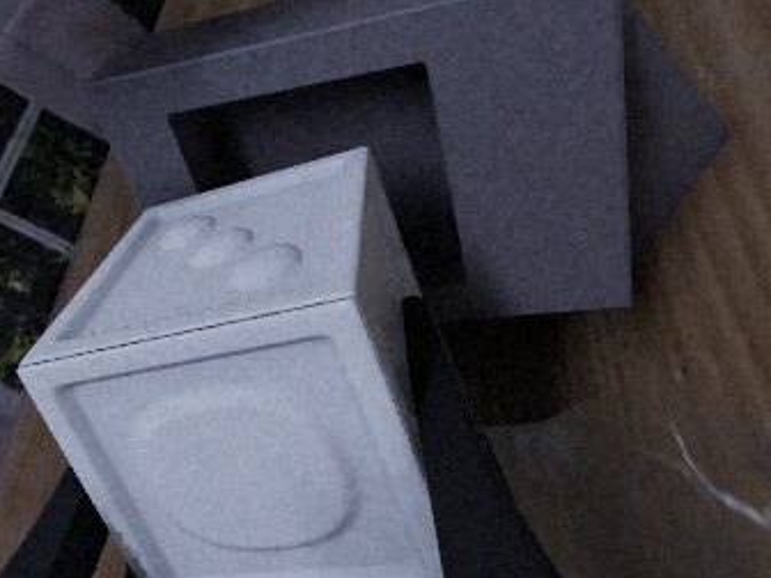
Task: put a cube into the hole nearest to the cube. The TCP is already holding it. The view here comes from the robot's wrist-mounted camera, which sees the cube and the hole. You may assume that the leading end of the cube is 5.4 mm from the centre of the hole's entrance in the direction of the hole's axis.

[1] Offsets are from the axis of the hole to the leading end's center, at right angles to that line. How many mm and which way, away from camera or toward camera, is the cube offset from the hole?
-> 19 mm away from the camera.
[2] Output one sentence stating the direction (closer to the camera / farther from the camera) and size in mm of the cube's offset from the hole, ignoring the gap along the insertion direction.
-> The cube is 19 mm farther from the camera.
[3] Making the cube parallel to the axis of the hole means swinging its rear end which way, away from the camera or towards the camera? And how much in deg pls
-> away, 9°
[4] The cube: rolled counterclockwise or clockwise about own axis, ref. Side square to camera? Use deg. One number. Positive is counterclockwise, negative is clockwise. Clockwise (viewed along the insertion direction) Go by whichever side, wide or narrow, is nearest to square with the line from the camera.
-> 33
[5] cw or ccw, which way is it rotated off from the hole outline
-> ccw
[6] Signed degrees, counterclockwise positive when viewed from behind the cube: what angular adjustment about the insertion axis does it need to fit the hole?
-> -6
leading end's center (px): (292, 281)
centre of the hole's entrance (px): (320, 200)
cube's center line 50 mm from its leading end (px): (244, 466)
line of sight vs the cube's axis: 34°
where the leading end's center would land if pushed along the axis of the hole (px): (296, 265)
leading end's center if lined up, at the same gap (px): (318, 215)
